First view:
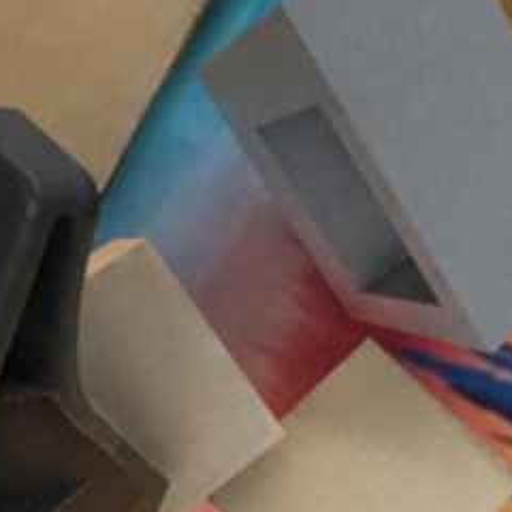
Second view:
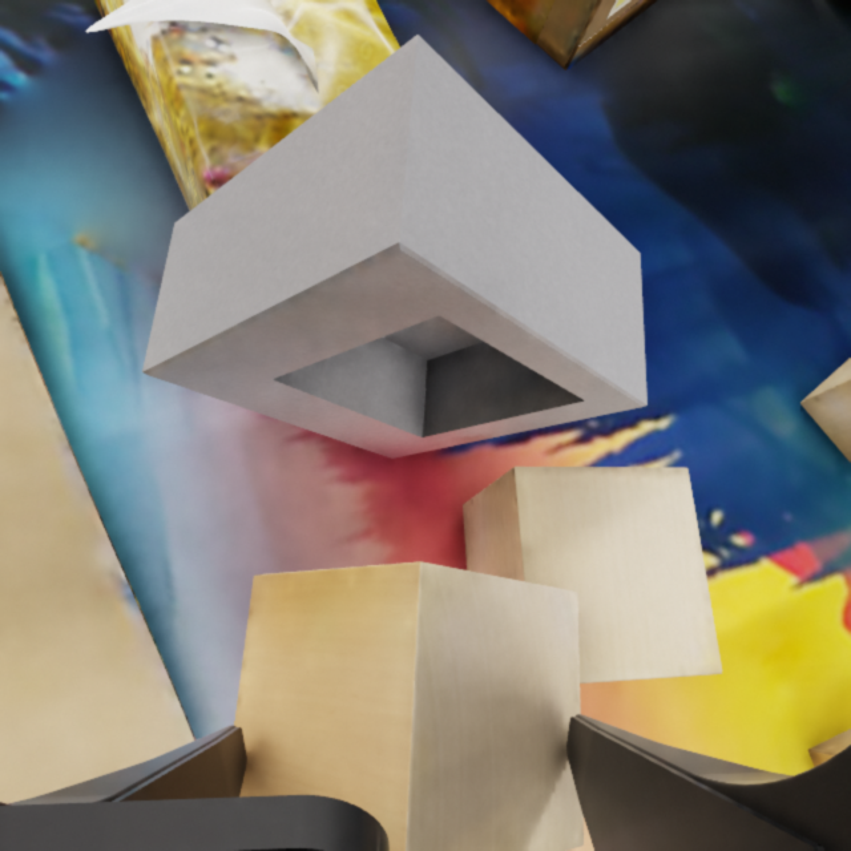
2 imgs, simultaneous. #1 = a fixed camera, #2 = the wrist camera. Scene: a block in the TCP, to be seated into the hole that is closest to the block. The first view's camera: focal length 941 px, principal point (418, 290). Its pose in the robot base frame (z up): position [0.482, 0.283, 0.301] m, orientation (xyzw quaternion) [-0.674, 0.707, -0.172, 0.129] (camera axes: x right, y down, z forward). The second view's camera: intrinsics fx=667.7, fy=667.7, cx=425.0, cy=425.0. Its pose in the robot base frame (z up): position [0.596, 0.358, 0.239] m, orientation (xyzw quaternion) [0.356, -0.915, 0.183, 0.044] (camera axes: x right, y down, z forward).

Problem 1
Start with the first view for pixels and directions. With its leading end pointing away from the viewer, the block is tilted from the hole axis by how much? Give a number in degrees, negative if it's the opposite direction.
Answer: 1
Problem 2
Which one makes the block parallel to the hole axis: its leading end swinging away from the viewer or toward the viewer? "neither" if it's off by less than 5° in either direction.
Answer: neither
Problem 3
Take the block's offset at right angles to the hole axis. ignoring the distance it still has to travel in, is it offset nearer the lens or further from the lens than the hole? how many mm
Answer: further from the lens, 5 mm
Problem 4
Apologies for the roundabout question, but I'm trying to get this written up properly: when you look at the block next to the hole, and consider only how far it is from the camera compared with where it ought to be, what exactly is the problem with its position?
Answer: It's too far from the camera
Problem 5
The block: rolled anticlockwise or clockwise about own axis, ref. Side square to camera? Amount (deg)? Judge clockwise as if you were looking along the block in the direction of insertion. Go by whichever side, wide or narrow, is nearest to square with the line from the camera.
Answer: clockwise, 11°
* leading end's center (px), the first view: (194, 329)
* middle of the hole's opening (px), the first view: (341, 210)
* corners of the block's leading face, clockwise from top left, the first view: (115, 238), (147, 237), (287, 435), (230, 398)
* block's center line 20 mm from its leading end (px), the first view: (130, 374)
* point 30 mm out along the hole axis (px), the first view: (253, 272)
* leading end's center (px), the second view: (415, 583)
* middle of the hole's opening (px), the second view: (428, 390)
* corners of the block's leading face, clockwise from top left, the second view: (252, 574), (421, 561), (578, 591), (412, 596)
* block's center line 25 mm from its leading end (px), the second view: (410, 687)
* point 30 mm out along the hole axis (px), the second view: (421, 498)
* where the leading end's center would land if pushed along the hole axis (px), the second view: (427, 398)
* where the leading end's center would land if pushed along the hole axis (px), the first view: (344, 224)
